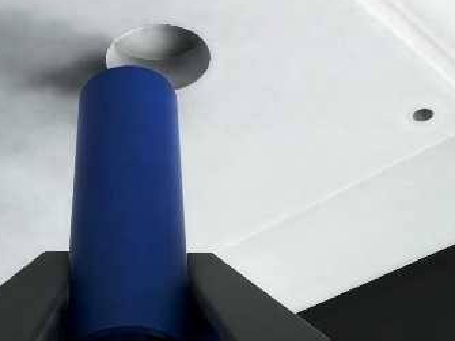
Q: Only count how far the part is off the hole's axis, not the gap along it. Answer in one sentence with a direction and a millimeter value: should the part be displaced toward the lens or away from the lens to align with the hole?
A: It should be displaced 2.6 mm toward the lens.
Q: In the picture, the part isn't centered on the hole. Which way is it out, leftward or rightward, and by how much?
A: Leftward, 5.1 mm
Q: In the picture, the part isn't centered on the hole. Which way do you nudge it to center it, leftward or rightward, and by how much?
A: Rightward, 5.1 mm
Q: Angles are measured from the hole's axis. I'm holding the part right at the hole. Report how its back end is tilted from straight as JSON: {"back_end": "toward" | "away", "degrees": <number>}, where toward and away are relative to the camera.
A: {"back_end": "toward", "degrees": 11}
